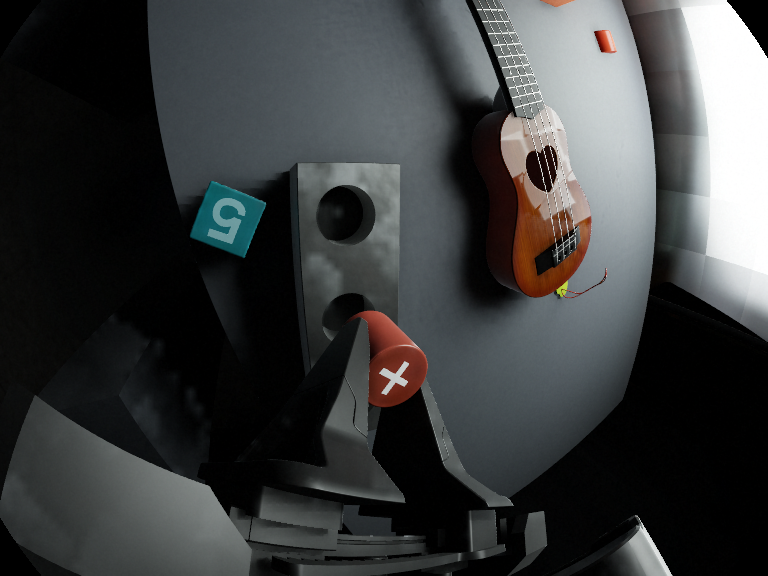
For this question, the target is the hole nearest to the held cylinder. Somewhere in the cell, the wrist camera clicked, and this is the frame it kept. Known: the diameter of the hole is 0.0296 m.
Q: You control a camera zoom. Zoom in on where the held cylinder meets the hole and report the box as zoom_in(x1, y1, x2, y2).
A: zoom_in(310, 260, 440, 390)
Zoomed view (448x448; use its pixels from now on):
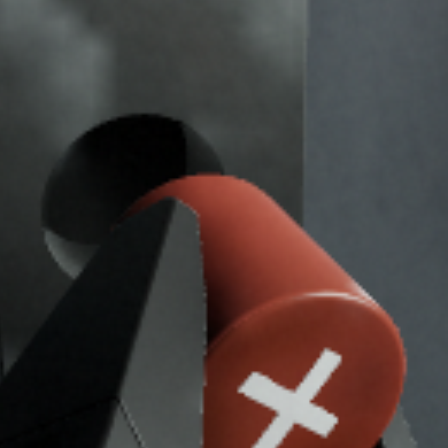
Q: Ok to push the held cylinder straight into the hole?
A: No. Swing the held cylinder's rear end 2.4 degrees left and 2.8 degrees toward the top of the picture, pivoting on its leading end. Shift the held cylinder 0.6 mm left. Then guide it straight in.
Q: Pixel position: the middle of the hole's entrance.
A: (136, 207)
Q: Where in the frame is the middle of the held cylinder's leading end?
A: (191, 272)
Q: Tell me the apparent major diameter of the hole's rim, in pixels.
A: 192
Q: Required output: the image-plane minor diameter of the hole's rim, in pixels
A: 173
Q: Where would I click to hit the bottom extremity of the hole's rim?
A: (140, 294)
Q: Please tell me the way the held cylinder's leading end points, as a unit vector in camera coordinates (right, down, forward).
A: [-0.42, -0.32, 0.85]
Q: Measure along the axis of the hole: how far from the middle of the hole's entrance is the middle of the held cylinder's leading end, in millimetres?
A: 23.9 mm
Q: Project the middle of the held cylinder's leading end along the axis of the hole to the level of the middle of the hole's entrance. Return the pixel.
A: (140, 205)
